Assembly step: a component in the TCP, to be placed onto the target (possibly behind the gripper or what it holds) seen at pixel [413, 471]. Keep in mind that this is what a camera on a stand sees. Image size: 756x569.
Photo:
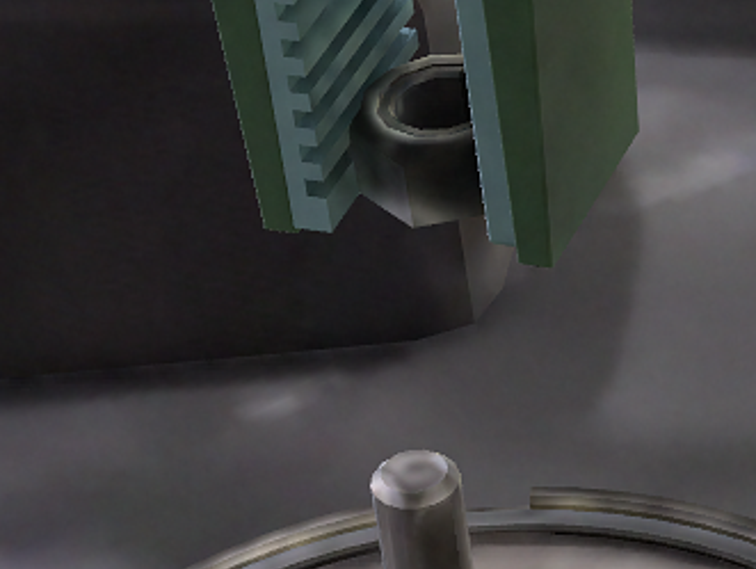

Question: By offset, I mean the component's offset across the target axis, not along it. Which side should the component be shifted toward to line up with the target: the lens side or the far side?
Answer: the lens side

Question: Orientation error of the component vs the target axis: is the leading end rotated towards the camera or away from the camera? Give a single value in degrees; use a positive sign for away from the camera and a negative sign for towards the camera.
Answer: -1

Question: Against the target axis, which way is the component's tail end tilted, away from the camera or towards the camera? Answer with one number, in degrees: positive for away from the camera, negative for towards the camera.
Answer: 1

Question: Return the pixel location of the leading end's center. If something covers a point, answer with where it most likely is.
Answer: [451, 170]

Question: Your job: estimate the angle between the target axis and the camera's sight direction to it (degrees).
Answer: 51°

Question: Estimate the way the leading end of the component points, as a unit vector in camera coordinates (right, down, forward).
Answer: [0.15, 0.80, 0.58]

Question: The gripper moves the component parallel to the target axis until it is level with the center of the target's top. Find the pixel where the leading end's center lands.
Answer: [488, 439]

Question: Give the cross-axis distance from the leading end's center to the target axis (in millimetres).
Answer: 8.7 mm
